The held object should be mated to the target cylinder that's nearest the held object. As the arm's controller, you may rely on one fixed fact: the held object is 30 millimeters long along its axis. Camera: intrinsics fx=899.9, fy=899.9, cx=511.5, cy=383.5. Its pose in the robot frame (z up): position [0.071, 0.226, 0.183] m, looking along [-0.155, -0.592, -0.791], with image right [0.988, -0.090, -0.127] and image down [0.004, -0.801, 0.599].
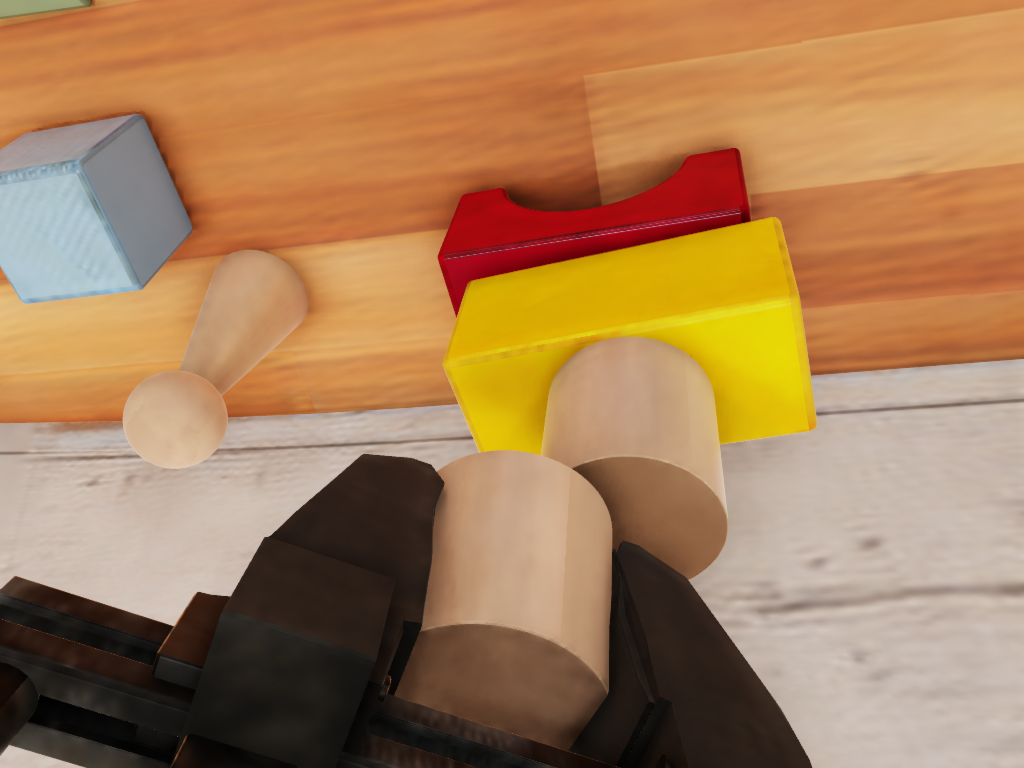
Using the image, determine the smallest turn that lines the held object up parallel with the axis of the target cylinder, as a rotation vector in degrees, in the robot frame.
[2, -2, 0]

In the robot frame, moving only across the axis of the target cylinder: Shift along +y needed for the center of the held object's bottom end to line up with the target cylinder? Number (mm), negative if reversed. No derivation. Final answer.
-3.4

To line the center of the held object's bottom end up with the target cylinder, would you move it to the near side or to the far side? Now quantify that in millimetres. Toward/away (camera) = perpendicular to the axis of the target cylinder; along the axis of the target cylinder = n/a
far side, 1.4 mm

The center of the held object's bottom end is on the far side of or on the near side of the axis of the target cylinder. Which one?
near side

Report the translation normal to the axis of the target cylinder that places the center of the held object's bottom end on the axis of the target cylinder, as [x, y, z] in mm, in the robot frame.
[16.6, -3.4, 0.0]

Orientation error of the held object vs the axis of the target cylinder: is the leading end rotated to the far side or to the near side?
far side

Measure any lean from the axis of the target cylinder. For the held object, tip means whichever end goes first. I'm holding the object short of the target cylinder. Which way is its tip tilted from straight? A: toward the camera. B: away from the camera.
B

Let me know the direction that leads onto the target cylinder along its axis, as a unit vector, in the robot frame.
[0.00, 0.00, -1.00]

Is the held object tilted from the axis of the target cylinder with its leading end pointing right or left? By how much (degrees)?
left, 2°

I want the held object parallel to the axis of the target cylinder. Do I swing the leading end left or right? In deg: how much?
right, 2°
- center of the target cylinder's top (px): (628, 529)
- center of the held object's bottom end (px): (511, 527)
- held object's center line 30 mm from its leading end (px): (487, 705)
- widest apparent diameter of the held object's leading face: 200 px
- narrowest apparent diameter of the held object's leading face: 145 px
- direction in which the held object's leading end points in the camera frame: [0.10, -0.56, 0.82]
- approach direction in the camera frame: [0.13, -0.60, 0.79]
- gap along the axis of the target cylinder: 3.5 mm
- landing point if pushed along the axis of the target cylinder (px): (514, 509)
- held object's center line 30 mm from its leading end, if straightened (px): (479, 711)
